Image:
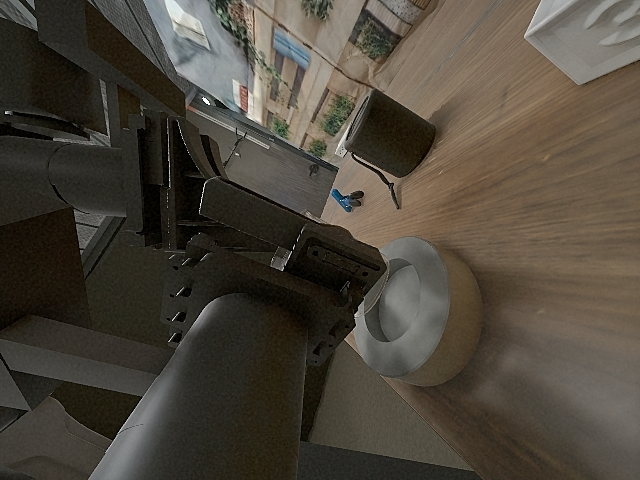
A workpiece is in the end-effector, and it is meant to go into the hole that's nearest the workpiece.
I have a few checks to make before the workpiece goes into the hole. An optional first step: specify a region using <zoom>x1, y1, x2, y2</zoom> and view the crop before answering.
<zoom>290, 190, 480, 380</zoom>
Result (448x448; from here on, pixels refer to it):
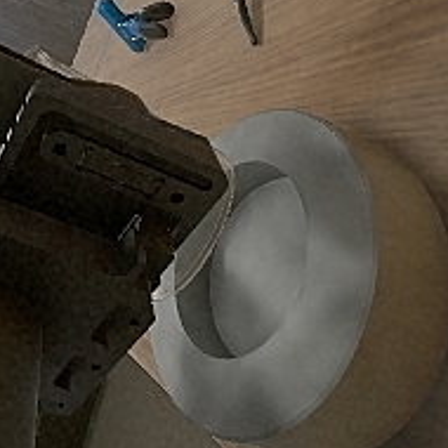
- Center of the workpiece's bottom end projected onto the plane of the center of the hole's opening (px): (203, 232)
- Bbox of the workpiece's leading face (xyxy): [148, 158, 237, 302]
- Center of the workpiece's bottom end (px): (189, 226)
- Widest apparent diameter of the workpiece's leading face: 158 px
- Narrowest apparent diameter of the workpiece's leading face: 58 px
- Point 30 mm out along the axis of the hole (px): (162, 226)
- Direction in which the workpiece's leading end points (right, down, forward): [0.87, 0.49, 0.01]

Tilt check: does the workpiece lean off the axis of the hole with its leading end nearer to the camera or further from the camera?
Nearer

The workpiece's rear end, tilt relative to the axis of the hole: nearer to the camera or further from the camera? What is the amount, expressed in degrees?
Further, 10 deg
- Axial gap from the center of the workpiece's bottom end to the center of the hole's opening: 7.4 mm

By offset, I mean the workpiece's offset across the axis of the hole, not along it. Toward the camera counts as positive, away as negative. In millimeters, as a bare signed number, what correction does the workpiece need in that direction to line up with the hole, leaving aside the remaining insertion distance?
20.8

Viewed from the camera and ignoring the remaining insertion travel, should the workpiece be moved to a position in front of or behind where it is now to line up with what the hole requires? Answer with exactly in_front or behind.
in_front
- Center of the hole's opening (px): (229, 252)

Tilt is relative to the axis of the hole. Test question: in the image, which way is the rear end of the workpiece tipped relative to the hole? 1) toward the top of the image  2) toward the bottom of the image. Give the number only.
1

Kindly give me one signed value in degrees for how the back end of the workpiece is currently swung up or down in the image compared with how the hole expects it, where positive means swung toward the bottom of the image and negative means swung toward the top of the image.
-8°
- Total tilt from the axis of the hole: 13 deg
